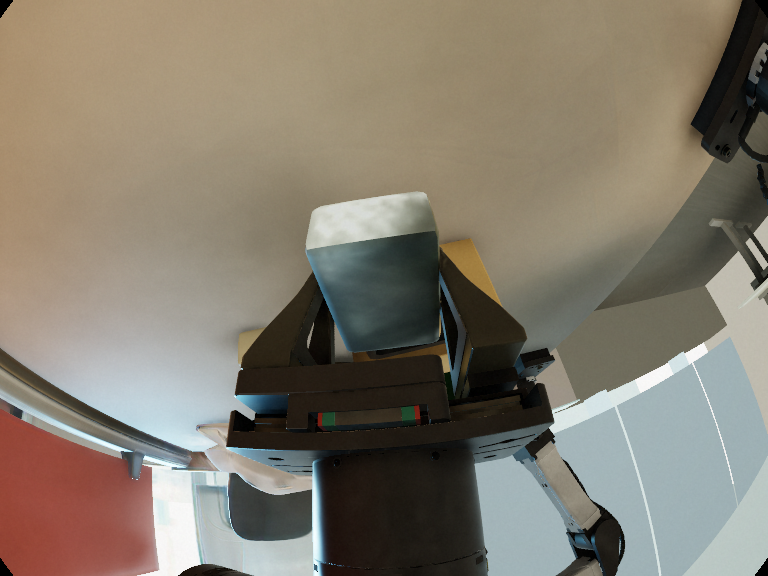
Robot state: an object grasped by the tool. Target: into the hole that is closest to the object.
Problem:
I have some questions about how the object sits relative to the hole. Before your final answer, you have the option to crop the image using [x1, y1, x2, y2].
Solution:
[230, 170, 500, 440]
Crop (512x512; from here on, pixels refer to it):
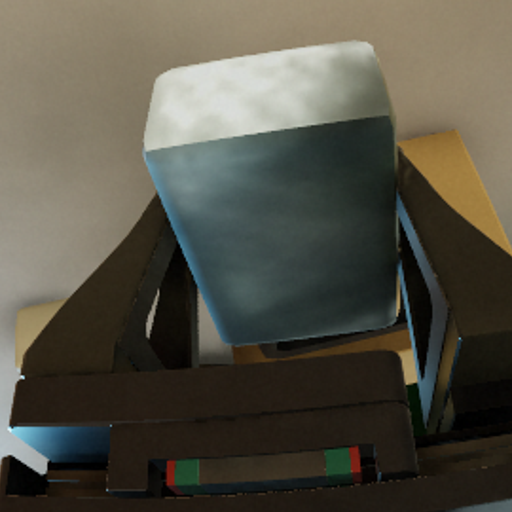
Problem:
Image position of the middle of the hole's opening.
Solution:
(342, 291)
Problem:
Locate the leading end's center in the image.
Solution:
(307, 299)
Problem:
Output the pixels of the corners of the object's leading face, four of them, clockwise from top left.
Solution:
(226, 272), (382, 251), (396, 328), (225, 349)
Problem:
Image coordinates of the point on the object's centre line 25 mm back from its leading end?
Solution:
(296, 249)
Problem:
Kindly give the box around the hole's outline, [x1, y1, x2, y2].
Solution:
[255, 231, 435, 354]
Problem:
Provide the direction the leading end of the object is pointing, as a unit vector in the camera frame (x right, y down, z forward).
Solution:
[0.14, 0.66, 0.74]
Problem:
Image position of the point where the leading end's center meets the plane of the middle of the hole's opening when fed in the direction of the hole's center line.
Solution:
(312, 321)
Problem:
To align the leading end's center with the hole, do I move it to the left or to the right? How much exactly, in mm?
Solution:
Right, 12 mm
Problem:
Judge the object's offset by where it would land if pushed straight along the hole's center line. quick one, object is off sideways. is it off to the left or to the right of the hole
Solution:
to the left
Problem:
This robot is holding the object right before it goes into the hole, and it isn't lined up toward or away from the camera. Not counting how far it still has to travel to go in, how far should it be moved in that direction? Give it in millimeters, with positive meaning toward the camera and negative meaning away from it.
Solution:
-10 mm
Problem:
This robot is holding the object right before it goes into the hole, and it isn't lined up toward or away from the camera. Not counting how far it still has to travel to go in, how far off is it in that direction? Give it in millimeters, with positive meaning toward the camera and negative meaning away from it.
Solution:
+10 mm
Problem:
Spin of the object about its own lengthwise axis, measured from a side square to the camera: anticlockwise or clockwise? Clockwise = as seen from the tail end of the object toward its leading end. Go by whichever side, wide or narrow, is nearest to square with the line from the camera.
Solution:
Clockwise
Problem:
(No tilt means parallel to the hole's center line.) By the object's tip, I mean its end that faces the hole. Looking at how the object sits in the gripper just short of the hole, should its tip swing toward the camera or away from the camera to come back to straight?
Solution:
Its tip should swing 8° away from the camera.
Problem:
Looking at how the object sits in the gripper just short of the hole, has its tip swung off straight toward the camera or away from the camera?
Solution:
Its tip has swung 8° toward the camera.
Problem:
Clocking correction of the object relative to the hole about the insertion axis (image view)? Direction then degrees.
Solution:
CCW 7 deg
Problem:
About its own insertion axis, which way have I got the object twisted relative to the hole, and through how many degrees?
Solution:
Clockwise, through 7 degrees.
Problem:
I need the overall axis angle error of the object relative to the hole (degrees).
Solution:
8°
